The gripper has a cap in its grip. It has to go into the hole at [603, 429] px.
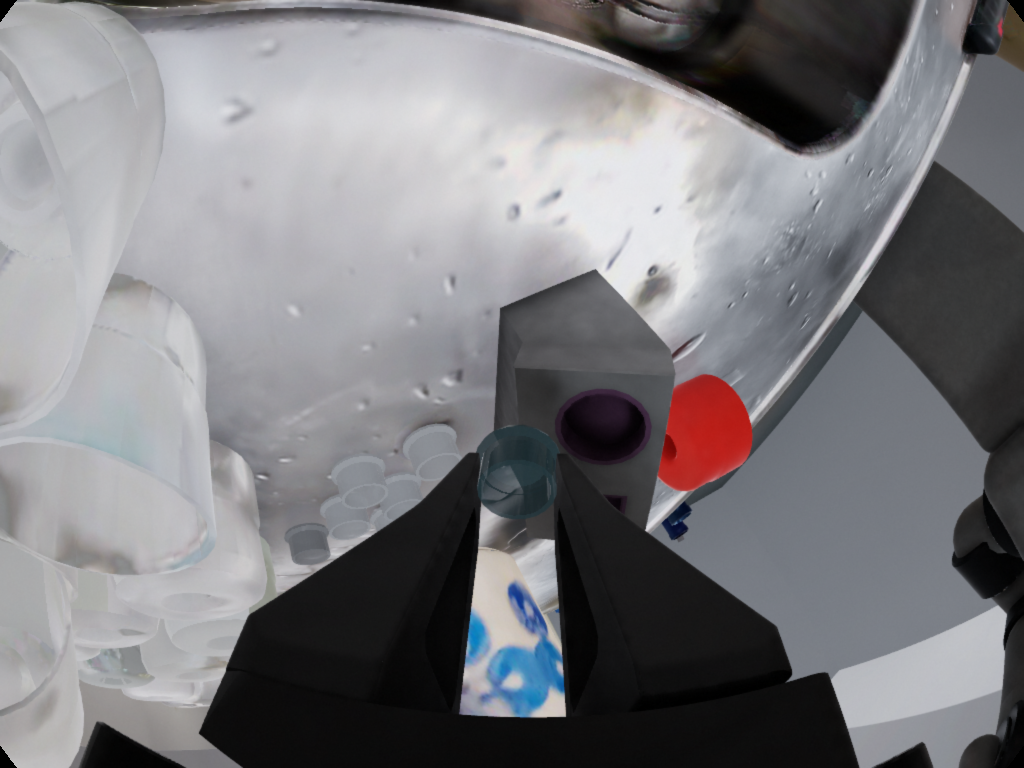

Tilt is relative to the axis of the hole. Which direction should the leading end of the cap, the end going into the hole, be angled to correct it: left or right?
right

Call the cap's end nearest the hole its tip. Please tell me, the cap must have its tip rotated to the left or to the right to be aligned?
To the right.

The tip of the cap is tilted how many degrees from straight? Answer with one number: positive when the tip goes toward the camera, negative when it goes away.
-8°

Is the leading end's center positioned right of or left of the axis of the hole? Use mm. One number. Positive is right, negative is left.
-21

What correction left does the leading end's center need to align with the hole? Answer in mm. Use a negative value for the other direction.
-21

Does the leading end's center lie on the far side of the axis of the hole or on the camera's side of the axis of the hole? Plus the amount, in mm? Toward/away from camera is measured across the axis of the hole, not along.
far side, 5 mm

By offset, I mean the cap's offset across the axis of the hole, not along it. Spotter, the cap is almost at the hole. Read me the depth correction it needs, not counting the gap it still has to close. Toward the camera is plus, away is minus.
+5 mm
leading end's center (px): x=518, y=459
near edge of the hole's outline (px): x=611, y=394
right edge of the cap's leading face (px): x=560, y=463
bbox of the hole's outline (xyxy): [560, 393, 645, 461]
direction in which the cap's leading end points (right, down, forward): [0.03, -0.45, 0.89]
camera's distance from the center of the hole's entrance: 12.2 cm
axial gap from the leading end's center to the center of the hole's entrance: 13 mm
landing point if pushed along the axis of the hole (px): x=526, y=429
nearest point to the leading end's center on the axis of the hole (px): x=600, y=460
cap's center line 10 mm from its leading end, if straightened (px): x=510, y=486
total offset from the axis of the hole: 22 mm
